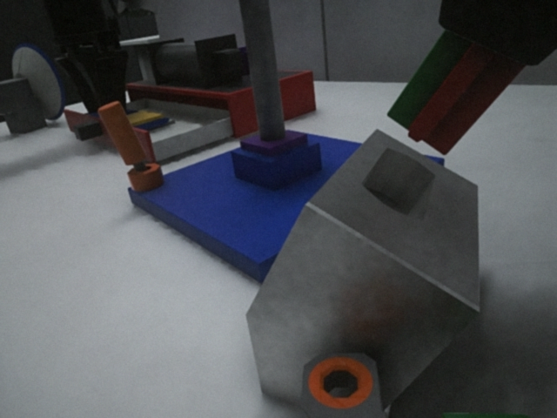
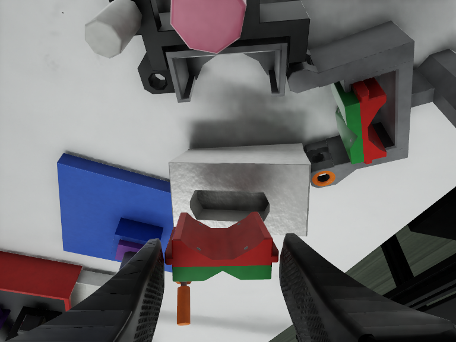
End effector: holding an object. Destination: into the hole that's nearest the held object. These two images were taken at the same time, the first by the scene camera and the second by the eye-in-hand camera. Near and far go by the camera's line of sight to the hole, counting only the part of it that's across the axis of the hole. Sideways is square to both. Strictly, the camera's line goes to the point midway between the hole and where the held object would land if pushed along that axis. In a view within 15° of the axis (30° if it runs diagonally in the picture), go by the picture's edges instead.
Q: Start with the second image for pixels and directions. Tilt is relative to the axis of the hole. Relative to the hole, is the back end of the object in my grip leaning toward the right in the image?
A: Yes
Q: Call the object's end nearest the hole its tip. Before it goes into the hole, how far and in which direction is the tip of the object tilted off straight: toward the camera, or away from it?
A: 9° away from the camera
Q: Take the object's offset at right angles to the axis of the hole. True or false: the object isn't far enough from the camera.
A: False
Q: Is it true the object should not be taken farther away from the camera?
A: Yes
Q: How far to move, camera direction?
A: 4 mm toward the camera.
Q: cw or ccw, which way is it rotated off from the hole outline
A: cw
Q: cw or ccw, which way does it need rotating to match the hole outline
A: ccw
